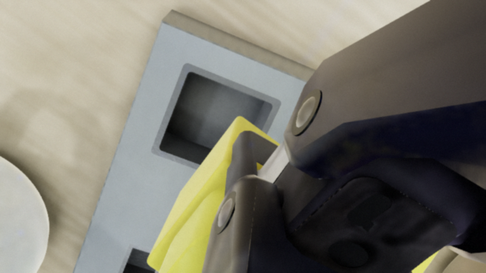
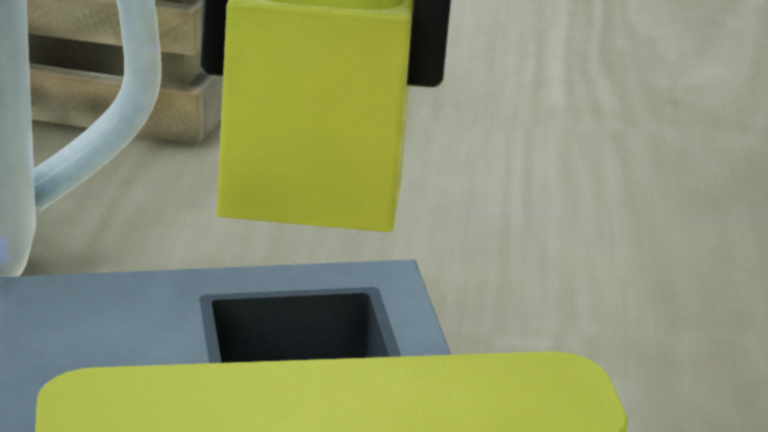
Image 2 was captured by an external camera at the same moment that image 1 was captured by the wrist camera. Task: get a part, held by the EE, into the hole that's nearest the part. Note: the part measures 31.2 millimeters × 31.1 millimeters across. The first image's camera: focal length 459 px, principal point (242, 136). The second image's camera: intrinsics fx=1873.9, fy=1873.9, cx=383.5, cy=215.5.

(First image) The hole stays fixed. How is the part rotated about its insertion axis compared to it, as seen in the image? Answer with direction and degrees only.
clockwise 13 degrees
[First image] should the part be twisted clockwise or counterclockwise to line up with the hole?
counterclockwise
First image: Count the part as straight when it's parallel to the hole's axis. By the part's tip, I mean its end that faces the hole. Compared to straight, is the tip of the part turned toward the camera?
No
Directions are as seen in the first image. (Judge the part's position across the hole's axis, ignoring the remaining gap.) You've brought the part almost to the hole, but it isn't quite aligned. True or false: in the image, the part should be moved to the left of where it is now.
True
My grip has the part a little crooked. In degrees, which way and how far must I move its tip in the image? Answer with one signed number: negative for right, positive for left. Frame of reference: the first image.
5°
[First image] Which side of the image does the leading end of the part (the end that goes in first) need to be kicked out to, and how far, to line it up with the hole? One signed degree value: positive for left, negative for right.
5°
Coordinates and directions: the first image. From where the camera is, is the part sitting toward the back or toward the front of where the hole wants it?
back
